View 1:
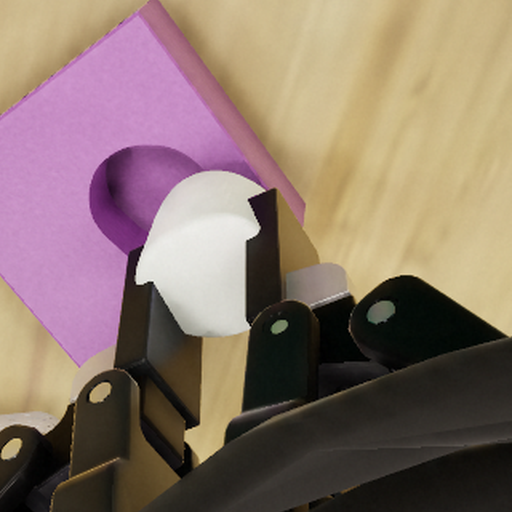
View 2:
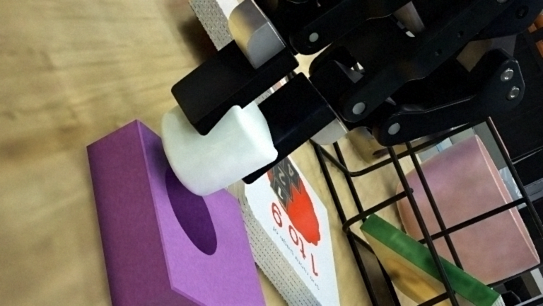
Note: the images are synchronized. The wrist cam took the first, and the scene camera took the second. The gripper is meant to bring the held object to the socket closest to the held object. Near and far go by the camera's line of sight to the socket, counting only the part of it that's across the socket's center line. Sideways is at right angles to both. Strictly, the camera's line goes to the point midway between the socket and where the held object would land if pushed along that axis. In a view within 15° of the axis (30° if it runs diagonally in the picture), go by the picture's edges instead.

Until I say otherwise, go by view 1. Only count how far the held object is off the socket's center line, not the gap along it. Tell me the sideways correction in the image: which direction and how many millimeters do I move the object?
Left, 16.6 mm
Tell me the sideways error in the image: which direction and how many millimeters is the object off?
Right, 16.6 mm
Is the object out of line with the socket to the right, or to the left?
right
